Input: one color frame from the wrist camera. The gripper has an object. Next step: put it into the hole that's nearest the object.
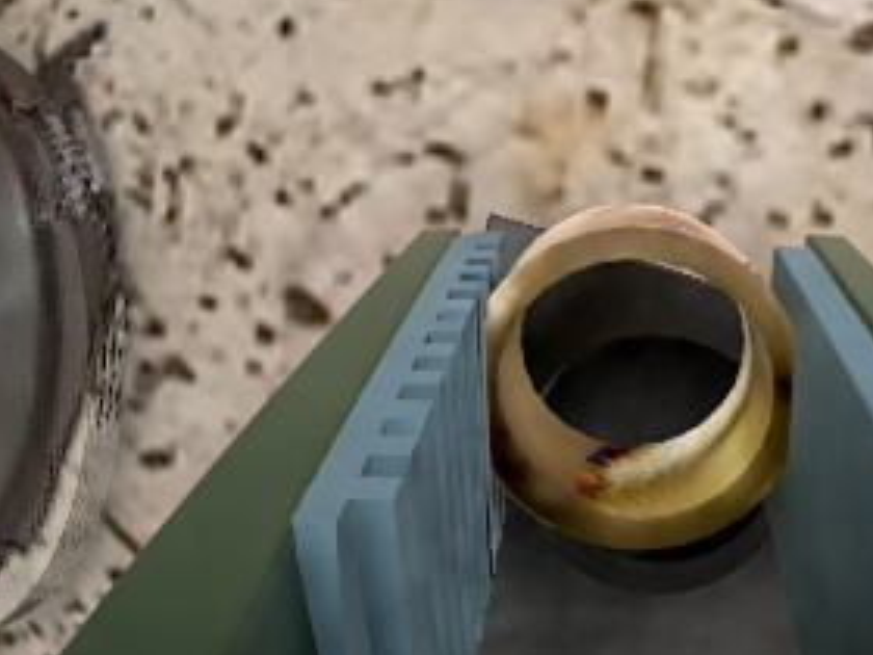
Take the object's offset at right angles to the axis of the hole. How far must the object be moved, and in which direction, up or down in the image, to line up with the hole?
14 mm down

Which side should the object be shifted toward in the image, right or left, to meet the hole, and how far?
Right, 2 mm

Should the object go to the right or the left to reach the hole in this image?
The right

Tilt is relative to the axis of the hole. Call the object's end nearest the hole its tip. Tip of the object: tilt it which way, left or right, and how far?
4.8° to the right

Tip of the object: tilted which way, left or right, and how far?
4.8° to the left

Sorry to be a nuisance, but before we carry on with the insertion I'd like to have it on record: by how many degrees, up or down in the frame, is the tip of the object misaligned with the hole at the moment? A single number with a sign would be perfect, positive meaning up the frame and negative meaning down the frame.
+7.7°
